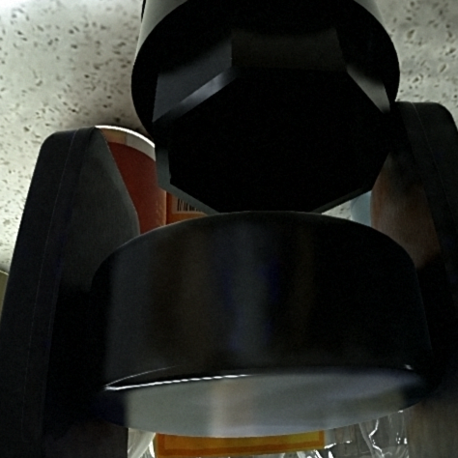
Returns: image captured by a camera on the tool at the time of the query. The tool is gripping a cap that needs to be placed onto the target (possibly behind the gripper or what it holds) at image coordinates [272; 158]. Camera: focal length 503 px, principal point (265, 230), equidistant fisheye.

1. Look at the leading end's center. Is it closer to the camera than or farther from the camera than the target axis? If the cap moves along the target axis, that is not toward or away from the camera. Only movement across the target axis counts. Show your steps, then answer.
Leading end at (254, 293), target at (272, 158)
Gap along the axis ≈ 13.5 mm
Pushed straight on, it lands at (248, 186)
Its miss has a component of 25.8 px farther from the camera
Scale that way ≈ 5.56 px/mm
Offset = 25.8 / 5.56 = 4.6 mm
So: Farther
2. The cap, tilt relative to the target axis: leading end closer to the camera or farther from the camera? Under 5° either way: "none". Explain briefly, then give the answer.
If it were straight, the cap would be seen about 65° from end-on
It's seen about 66° from end-on
Its back end leans 66 - 65 = 1° farther from the camera, so its leading end points closer to the camera
So: none
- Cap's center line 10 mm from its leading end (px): (259, 390)
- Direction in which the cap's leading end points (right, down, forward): [-0.06, -0.86, 0.51]
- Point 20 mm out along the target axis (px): (288, 336)
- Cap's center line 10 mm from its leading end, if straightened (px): (259, 390)
